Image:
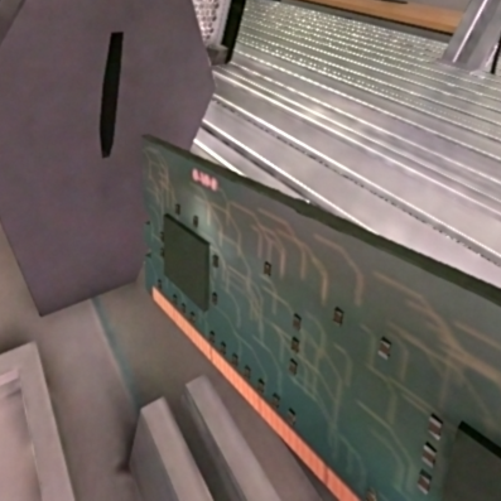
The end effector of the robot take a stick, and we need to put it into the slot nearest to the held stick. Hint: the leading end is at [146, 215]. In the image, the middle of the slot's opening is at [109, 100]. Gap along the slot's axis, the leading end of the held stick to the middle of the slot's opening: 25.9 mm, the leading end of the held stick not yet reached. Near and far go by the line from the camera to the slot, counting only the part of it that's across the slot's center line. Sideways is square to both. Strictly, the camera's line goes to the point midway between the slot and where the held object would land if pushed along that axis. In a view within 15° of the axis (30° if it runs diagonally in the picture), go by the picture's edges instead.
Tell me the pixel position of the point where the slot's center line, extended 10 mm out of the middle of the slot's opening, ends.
[129, 120]

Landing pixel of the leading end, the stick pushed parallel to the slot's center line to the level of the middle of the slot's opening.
[93, 140]

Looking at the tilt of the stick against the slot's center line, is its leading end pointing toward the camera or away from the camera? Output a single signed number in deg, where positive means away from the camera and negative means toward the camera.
9

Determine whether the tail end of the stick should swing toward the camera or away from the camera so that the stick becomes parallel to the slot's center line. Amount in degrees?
Away, 9°

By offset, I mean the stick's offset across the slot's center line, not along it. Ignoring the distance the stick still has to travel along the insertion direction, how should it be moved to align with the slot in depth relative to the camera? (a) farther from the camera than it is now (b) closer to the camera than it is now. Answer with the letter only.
b

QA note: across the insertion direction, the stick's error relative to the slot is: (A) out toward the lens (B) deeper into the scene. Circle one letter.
B

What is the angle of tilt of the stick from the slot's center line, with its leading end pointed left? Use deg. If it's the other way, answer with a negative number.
13

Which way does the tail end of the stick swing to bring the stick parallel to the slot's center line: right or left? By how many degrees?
Left, 13°
